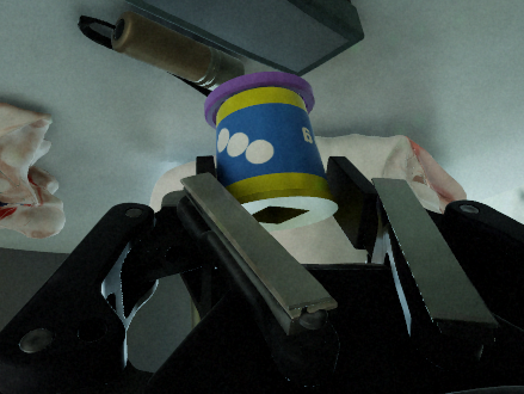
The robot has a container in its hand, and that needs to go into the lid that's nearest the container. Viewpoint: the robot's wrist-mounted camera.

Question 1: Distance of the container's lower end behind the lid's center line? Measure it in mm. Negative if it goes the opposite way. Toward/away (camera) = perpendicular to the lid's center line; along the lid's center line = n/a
-13.2
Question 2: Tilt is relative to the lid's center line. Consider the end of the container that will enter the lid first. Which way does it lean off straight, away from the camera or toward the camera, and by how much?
Away from the camera, 2°
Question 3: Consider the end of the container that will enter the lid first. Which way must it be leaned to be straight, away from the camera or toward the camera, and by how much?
Toward the camera, 2°
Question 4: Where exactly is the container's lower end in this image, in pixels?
(259, 110)
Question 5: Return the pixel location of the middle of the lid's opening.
(259, 113)
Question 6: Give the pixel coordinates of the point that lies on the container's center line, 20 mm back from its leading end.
(265, 152)
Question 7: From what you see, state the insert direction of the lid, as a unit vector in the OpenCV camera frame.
[-0.06, -0.92, 0.38]
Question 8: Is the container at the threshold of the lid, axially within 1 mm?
No
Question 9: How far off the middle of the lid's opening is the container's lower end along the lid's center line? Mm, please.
5.7 mm
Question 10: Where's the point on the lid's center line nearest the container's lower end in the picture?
(260, 124)
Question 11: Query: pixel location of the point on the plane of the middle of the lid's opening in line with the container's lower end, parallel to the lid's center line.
(258, 99)
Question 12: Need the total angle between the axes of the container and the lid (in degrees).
2
